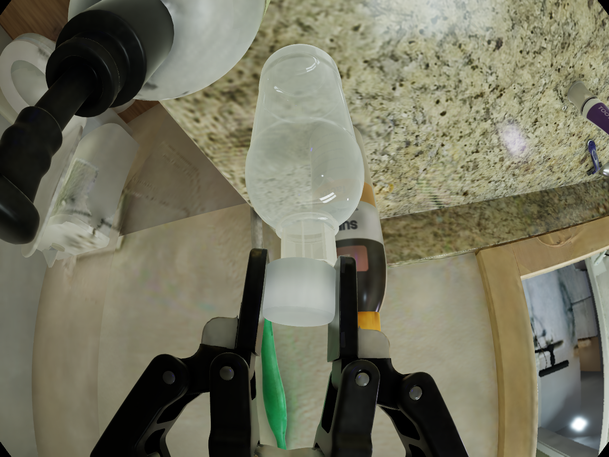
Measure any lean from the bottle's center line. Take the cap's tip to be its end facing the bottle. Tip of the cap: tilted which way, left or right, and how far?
5° to the right
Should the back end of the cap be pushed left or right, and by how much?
Right, 5°
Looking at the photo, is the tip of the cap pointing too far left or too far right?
It's pointing too far right.
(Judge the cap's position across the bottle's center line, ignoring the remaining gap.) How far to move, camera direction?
2 mm away from the camera.
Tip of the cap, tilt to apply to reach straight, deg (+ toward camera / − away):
6°
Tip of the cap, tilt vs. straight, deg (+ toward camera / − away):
-6°
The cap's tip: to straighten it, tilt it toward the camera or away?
Toward, by 6°.
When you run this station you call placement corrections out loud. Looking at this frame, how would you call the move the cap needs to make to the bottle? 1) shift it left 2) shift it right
2
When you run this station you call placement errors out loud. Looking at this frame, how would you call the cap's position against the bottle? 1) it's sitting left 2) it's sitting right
1
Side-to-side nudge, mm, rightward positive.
3 mm
